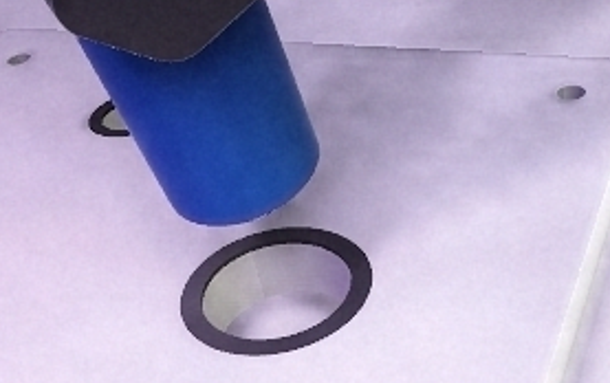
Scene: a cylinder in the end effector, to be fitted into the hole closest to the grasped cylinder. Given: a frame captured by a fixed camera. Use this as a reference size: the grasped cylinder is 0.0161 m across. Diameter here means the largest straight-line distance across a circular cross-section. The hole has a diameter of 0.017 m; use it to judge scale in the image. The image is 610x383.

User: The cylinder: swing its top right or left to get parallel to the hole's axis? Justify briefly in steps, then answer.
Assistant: Bottom at [244, 171]
10 mm back along its center line: [206, 90]
If it were straight, that would be at [219, 81]
The difference has a component of 15.0 px left
At about 10.81 px/mm, that's 15.0 / 10.81 = 1.4 mm
Its top leans asin(1.4 / 10) = 8° that way, so its bottom points right
Final answer: Right
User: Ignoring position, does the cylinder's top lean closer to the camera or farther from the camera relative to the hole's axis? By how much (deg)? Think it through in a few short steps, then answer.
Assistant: If it were straight, the cylinder would be seen about 58° from end-on
It's seen about 53° from end-on
Its top leans 58 - 53 = 5° closer to the camera, so its bottom points farther from the camera
Final answer: Closer, 5°
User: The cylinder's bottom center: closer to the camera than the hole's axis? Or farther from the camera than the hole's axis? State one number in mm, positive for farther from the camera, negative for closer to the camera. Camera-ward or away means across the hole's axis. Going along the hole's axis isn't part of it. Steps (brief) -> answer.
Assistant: Bottom at [244, 171], hole at [275, 286]
Gap along the axis ≈ 15.5 mm
Pushed straight in, it lands at [276, 288]
Its miss has a component of 1.5 px closer to the camera
Scale that way ≈ 5.58 px/mm
Offset = 1.5 / 5.58 = 0.3 mm
Final answer: -0.3
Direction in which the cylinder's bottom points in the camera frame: [0.23, 0.57, 0.79]
